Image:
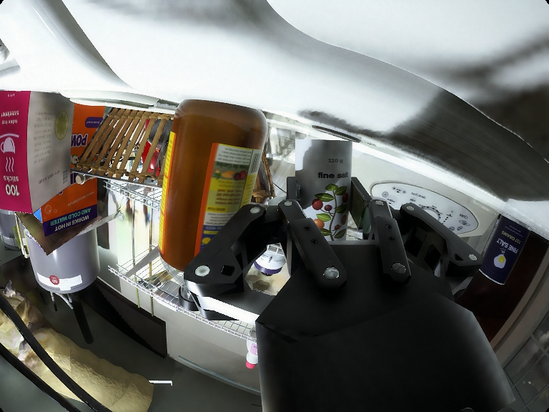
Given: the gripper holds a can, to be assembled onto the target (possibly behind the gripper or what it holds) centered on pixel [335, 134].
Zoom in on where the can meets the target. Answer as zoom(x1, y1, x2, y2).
zoom(230, 80, 410, 260)
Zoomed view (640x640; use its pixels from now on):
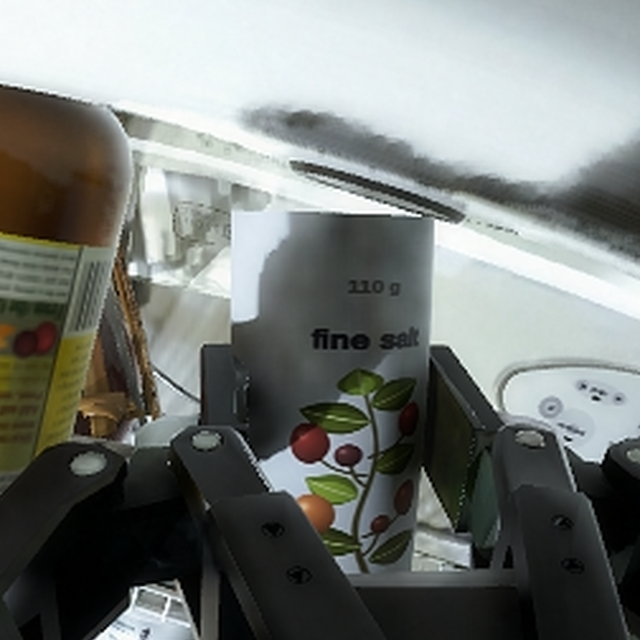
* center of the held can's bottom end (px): [333, 212]
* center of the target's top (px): [375, 195]
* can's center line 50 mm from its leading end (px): [325, 456]
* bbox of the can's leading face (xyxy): [230, 210, 435, 216]
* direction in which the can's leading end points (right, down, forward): [-0.01, -0.96, -0.28]
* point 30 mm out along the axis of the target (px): [336, 325]
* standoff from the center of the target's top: 7 mm
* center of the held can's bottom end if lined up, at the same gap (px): [366, 225]
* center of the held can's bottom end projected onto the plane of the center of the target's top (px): [342, 179]

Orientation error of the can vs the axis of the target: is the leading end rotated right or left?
left

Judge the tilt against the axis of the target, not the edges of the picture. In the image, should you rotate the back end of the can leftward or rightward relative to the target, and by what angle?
Leftward, 15.6°

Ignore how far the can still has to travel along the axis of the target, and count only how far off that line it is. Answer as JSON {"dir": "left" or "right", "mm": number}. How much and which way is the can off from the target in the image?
{"dir": "left", "mm": 7}
